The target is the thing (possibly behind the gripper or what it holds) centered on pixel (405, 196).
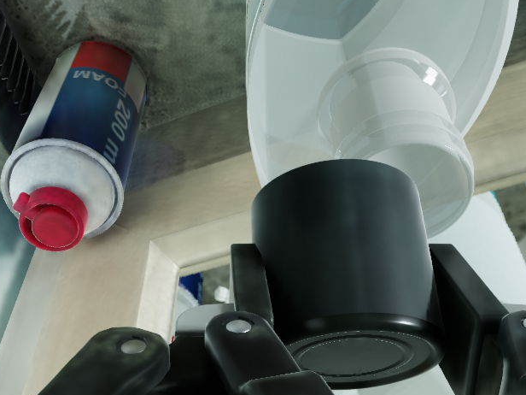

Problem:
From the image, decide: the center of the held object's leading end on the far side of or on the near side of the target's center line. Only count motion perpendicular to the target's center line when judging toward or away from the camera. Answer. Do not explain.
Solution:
near side
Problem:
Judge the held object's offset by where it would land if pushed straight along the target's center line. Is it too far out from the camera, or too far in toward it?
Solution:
Too far in toward the camera, 8.0 mm.
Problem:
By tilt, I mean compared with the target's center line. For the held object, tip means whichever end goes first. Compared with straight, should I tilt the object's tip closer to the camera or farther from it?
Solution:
Farther from the camera.
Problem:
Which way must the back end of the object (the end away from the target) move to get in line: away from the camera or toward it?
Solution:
Toward it
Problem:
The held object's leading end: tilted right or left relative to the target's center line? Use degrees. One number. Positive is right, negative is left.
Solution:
3
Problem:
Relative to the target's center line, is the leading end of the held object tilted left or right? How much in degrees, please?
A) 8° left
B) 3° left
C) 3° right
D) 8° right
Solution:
C
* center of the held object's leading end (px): [333, 206]
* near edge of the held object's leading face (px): [317, 159]
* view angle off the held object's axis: 58°
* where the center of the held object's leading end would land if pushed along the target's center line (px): [330, 187]
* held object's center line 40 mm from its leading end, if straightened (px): [350, 326]
